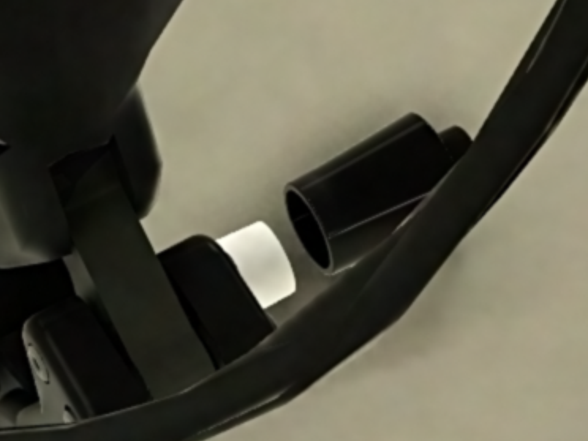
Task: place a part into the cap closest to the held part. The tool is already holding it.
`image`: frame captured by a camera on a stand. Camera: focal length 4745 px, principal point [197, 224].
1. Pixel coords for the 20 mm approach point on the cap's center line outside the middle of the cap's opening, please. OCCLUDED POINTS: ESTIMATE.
[193, 285]
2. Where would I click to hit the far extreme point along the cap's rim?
[297, 234]
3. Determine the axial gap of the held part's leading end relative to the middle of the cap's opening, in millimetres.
6 mm
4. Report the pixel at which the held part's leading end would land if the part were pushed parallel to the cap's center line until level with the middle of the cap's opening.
[311, 239]
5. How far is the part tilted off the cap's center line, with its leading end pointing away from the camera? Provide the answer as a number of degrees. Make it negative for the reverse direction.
0
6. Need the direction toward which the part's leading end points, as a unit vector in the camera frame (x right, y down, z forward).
[0.87, -0.43, 0.25]
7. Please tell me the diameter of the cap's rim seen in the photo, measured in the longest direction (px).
87 px
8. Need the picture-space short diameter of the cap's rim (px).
23 px
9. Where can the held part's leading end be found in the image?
[275, 257]
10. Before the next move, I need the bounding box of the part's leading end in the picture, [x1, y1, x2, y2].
[255, 221, 295, 293]
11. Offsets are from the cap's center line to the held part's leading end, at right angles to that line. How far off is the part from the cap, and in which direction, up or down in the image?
2 mm down
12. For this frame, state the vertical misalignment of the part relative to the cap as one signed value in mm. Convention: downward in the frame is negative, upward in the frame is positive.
-2 mm
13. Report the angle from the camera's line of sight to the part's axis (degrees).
75°
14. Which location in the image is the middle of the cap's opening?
[308, 229]
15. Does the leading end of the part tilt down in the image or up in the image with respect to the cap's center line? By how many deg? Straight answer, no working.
0°
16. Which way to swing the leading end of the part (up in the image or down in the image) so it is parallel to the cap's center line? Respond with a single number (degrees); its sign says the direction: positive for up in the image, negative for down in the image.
0
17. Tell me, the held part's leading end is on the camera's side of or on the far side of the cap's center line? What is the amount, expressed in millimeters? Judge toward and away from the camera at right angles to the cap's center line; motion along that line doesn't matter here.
far side, 1 mm
